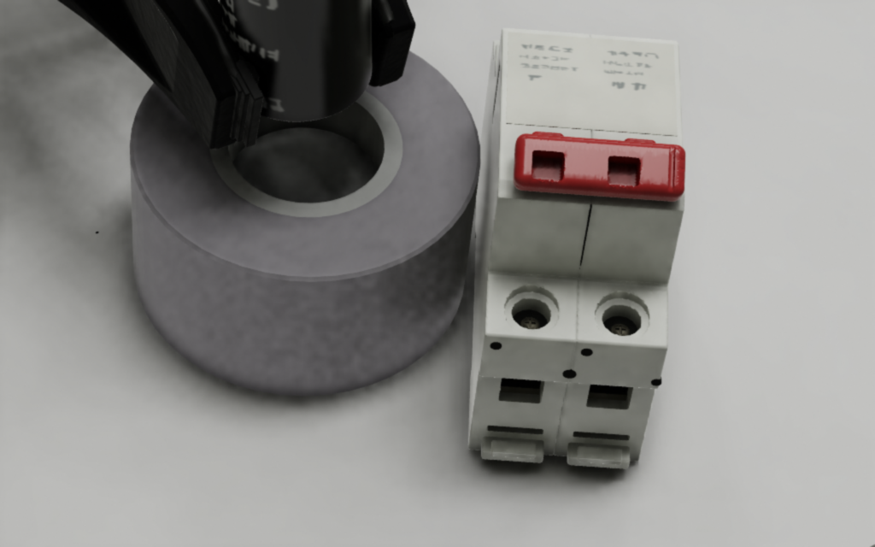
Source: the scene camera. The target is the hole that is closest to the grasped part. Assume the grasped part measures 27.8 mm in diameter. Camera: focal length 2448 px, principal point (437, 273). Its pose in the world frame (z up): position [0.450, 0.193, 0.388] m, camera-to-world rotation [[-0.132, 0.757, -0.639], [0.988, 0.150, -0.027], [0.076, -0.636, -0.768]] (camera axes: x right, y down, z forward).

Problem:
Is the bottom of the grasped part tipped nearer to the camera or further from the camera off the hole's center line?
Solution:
nearer
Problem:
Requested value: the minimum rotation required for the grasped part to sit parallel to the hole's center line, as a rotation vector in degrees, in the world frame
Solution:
[-4, 1, 0]
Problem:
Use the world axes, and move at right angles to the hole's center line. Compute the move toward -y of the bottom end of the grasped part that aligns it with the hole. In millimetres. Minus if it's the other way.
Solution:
-2
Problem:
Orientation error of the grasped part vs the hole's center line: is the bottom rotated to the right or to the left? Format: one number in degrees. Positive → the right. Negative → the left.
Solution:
+4
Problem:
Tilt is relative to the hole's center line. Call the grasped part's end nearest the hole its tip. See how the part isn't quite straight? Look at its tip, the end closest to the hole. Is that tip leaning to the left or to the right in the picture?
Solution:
Right
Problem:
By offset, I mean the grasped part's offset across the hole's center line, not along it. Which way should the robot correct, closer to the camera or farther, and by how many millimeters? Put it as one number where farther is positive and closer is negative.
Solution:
-1 mm
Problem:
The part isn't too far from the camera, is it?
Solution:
Yes, it is.
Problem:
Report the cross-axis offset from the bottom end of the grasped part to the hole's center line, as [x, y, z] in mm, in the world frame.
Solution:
[0.8, 2.3, 0.0]
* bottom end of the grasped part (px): (298, 74)
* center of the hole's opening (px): (306, 144)
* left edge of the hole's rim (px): (227, 140)
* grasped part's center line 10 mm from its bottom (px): (297, 35)
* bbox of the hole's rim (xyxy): [228, 87, 384, 202]
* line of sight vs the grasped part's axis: 46°
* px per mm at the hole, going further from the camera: 3.8
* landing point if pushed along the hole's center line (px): (295, 139)
